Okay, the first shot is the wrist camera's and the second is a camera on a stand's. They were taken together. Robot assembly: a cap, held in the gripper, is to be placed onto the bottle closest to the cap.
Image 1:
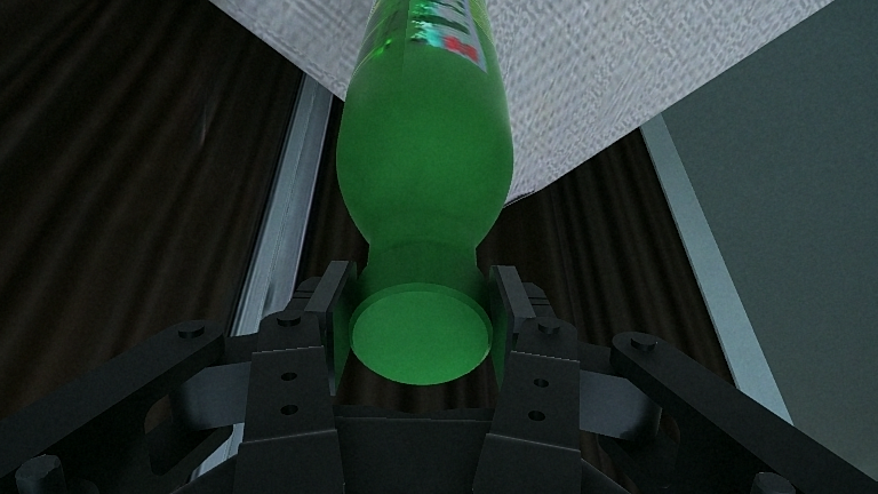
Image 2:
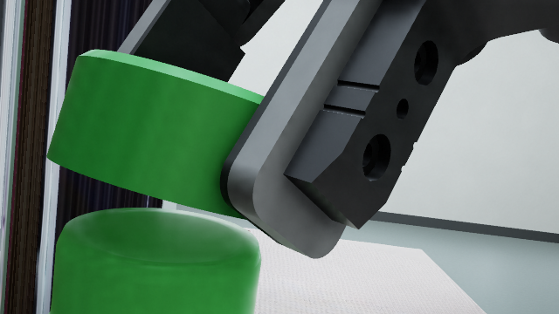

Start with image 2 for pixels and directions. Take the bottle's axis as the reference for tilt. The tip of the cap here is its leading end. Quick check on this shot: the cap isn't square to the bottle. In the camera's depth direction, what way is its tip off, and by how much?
Toward the camera, 8°
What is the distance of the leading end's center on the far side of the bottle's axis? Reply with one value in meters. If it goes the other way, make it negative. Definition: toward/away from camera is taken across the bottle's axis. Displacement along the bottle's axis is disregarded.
-0.0003
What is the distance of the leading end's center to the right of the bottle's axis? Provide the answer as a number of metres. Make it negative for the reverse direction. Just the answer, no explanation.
+0.0002
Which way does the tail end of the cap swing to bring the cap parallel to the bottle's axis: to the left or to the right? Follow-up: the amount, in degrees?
10° left
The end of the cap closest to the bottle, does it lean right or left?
It leans left.
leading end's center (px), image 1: (422,298)
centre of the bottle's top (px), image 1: (421,276)
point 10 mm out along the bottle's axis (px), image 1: (421,303)
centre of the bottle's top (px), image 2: (164,233)
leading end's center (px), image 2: (171,188)
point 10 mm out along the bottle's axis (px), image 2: (171,176)
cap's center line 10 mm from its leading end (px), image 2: (188,131)
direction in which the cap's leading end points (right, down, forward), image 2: [-0.28, 0.96, -0.03]
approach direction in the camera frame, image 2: [-0.14, 0.98, 0.14]
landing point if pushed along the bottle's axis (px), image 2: (166,233)
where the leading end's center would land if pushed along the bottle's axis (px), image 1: (423,276)
